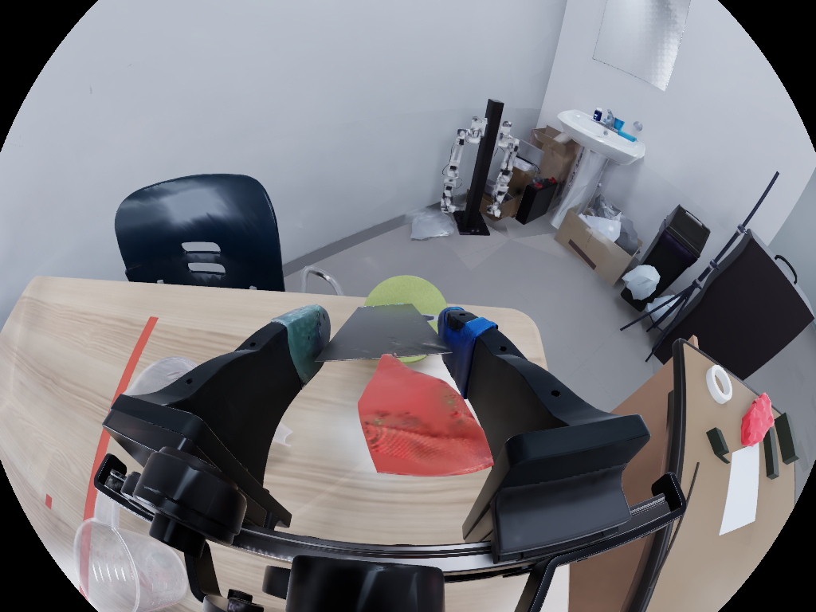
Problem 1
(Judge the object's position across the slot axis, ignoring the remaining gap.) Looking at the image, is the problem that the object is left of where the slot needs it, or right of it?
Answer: It's left of it.
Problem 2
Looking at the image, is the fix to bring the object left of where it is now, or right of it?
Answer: The fix is to bring it right.
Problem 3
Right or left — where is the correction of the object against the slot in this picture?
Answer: Right
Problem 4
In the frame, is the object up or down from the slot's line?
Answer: It's up from the line in the frame.
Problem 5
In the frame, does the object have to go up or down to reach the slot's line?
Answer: It has to go down in the frame.
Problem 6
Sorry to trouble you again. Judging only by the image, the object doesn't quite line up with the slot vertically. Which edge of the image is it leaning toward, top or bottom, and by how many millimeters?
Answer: Top, 13.9 mm
